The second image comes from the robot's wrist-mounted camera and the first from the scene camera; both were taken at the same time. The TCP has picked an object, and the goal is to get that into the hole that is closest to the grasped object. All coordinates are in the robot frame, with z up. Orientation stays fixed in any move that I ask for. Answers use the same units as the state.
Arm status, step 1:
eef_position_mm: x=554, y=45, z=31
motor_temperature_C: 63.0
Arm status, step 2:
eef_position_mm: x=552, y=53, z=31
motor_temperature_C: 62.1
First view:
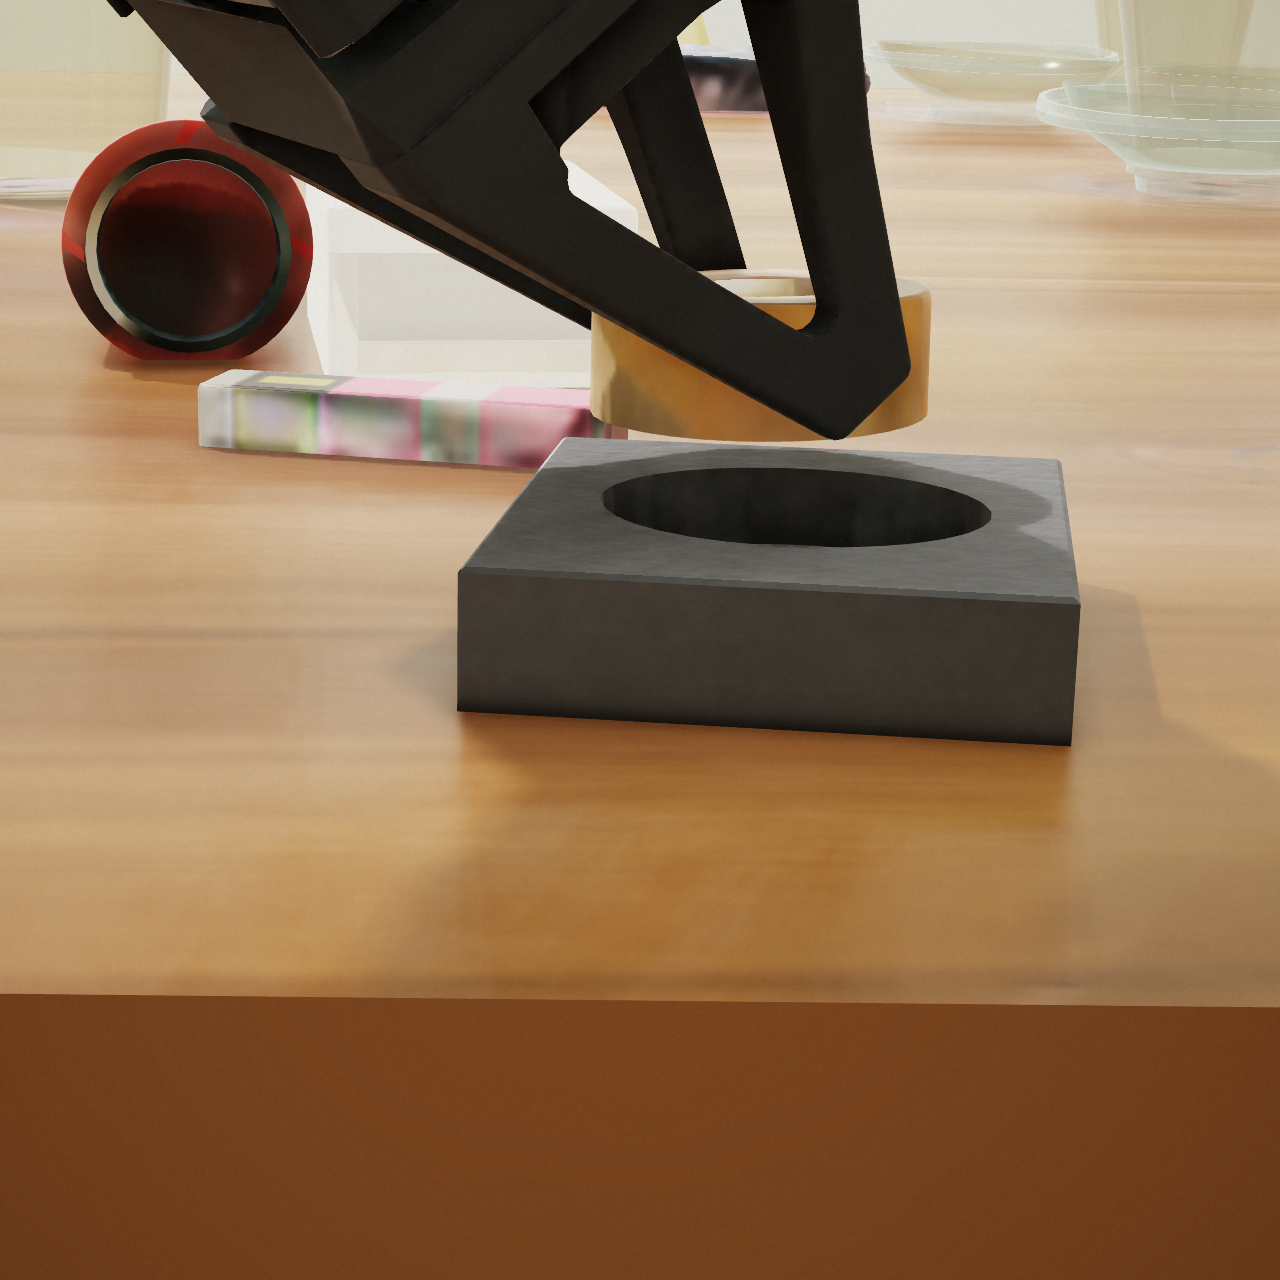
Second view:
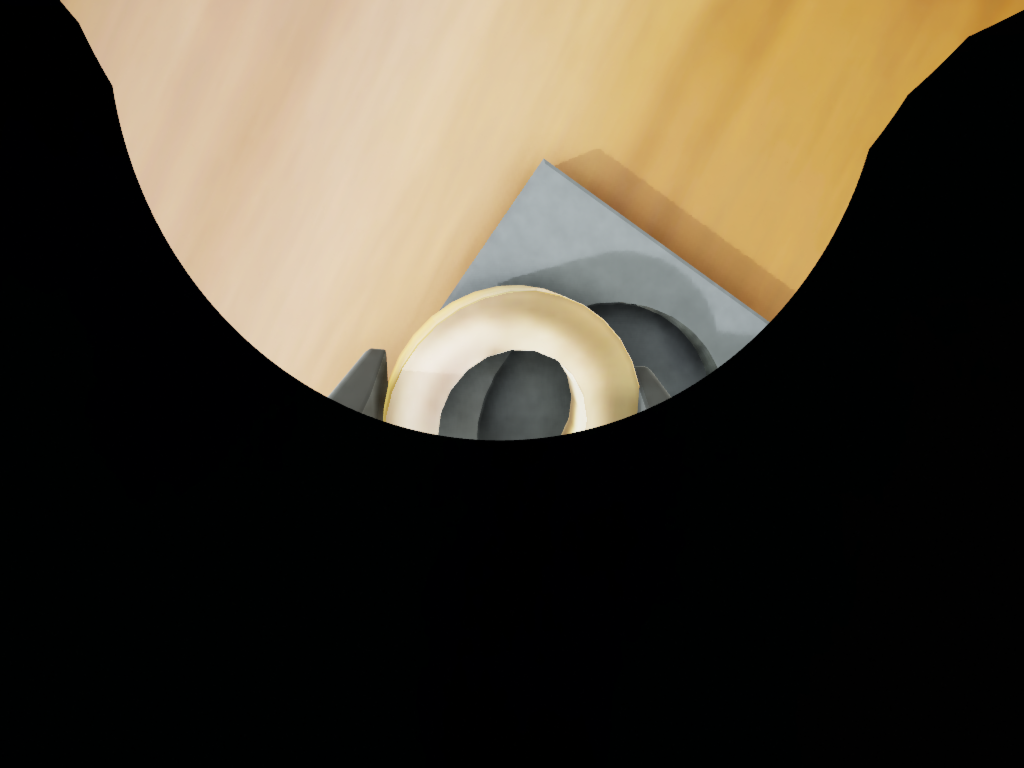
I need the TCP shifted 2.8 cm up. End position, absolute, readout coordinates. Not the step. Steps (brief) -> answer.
Now at x=552, y=53, z=31
Move by x=0, y=0, z=28
x: 552 + 0 = 552
y: 53 + 0 = 53
z: 31 + 28 = 59
Answer: x=552, y=53, z=59
